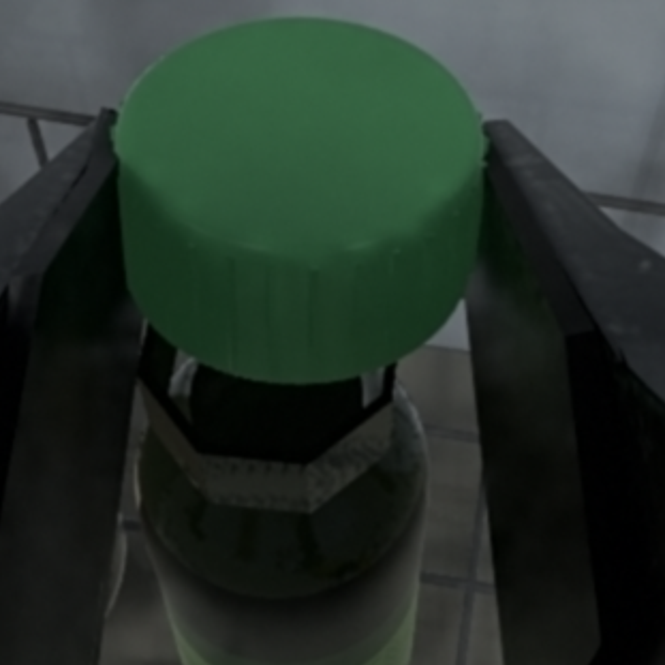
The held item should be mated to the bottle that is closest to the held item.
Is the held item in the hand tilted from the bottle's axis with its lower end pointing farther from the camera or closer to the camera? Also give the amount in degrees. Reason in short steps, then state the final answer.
If it were straight, the held item would be seen about 31° from end-on
It's seen about 44° from end-on
Its tail end leans 44 - 31 = 13° farther from the camera, so its lower end points closer to the camera
So: 13° closer

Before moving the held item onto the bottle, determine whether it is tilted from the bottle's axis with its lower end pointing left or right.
Left

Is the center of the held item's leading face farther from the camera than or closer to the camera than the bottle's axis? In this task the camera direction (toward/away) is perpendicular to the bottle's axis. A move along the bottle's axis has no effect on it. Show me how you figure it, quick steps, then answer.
Lower end at (298,248), bottle at (273,338)
Gap along the axis ≈ 16.5 mm
Pushed straight on, it lands at (303,321)
Its miss has a component of 13.8 px farther from the camera
Scale that way ≈ 7.83 px/mm
Offset = 13.8 / 7.83 = 1.8 mm
So: Farther

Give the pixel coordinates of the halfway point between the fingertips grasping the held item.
(301,109)

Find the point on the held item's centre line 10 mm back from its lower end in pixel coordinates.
(299,178)

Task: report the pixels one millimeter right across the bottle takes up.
8.8

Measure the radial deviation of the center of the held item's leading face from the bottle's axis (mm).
4.0
